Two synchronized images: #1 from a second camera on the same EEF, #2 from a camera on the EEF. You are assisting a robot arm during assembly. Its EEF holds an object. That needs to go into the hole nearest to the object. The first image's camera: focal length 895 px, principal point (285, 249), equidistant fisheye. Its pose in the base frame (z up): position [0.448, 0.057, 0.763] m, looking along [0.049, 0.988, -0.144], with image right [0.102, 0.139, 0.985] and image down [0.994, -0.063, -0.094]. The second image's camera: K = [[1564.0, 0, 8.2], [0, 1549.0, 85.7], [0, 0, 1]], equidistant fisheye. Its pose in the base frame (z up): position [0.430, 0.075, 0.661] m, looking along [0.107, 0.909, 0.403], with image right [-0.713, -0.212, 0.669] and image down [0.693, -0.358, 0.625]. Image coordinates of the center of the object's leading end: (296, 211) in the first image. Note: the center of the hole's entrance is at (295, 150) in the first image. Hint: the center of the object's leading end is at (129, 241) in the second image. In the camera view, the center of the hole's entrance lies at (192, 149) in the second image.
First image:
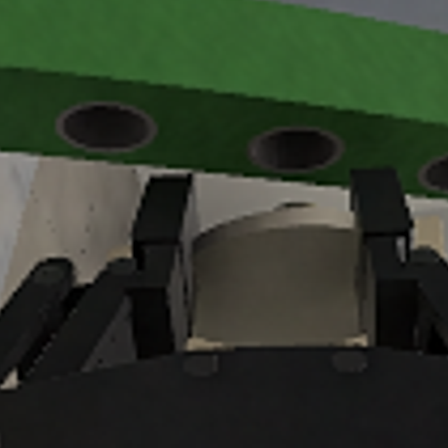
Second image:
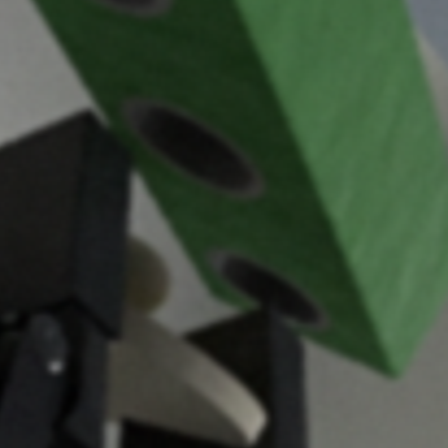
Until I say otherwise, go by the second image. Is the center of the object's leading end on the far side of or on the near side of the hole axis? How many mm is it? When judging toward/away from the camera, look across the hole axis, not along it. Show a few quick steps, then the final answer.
The second image: leading end at (129, 241), hole at (192, 149)
The first image: leading end at (296, 211), hole at (295, 150)
Let g be the gap along the axis, d the offset away from the second image's camera, and s the offset to the right in the second image
s ≈ -0.1 mm
In the second image it looks 11.4 mm out along the axis: 0.95 g + 0.32 d = 11.4
In the first image it looks -0.2 mm across the axis (right is positive): 0.64 d + 0.76 s = -0.2
Solving: g = 12.1 mm, d = -0.2 mm
So: 0.2 mm to the near side
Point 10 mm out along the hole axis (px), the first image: (297, 200)
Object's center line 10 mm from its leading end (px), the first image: (299, 261)
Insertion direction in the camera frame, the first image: [-0.03, -0.92, 0.38]
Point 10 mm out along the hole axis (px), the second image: (141, 225)
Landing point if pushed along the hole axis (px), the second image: (191, 148)
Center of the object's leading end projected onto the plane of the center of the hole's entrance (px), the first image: (294, 150)
